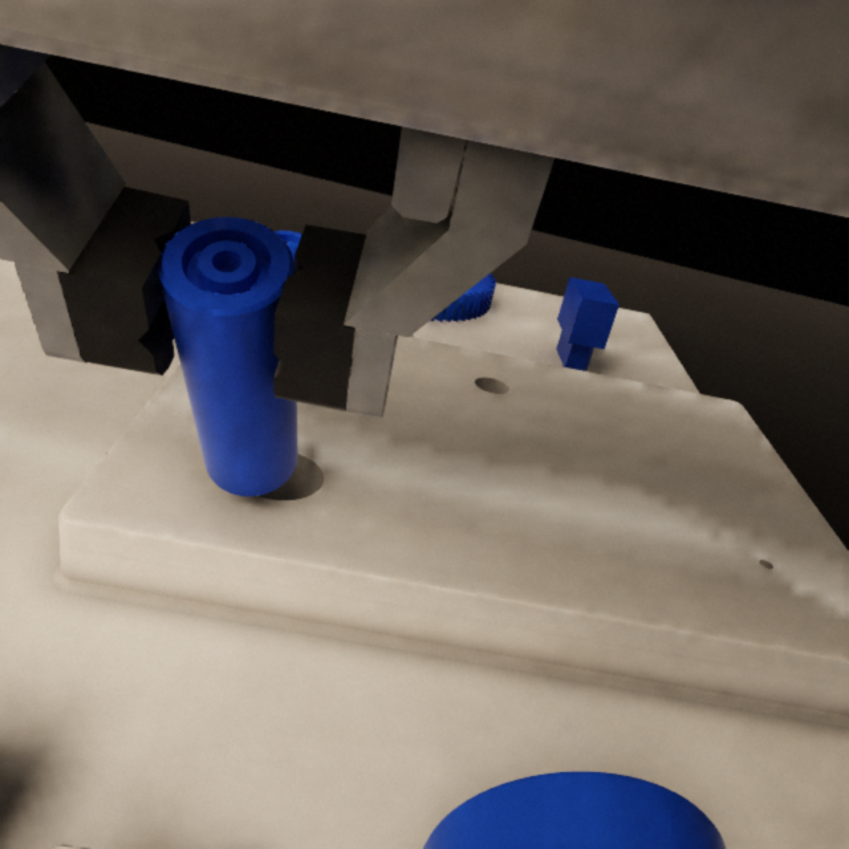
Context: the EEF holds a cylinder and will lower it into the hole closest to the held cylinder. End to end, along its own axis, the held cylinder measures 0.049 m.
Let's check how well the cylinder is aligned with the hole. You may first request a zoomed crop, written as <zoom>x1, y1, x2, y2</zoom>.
<zoom>30, 180, 500, 650</zoom>
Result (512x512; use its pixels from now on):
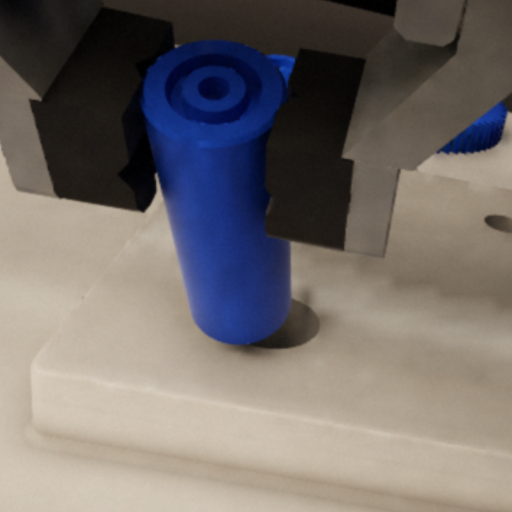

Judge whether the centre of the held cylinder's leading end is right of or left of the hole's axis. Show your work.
Bottom at (241, 301), hole at (271, 319)
Gap along the axis ≈ 7.1 mm
Pushed straight in, it lands at (237, 337)
Its miss has a component of 31.4 px left
Scale that way ≈ 6.02 px/mm
Offset = 31.4 / 6.02 = 5.2 mm
=> left

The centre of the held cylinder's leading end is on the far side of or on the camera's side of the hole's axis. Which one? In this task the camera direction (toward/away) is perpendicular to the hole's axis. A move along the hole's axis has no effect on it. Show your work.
Bottom at (241, 301), hole at (271, 319)
Gap along the axis ≈ 7.1 mm
Pushed straight in, it lands at (237, 337)
Its miss has a component of 20.5 px towards the camera
Scale that way ≈ 3.33 px/mm
Offset = 20.5 / 3.33 = 6.2 mm
=> camera's side

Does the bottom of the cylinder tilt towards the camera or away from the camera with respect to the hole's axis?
away

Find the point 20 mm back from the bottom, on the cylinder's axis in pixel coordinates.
(232, 232)

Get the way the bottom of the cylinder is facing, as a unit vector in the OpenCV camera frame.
[-0.13, 0.52, 0.85]

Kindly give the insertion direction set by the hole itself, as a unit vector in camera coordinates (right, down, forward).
[-0.19, 0.86, 0.47]

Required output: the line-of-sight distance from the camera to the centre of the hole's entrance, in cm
14.7 cm

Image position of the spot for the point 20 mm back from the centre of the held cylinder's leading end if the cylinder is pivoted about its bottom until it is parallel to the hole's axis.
(252, 189)

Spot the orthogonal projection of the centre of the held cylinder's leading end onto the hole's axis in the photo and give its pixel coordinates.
(275, 284)

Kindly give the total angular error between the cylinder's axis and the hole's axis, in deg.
30
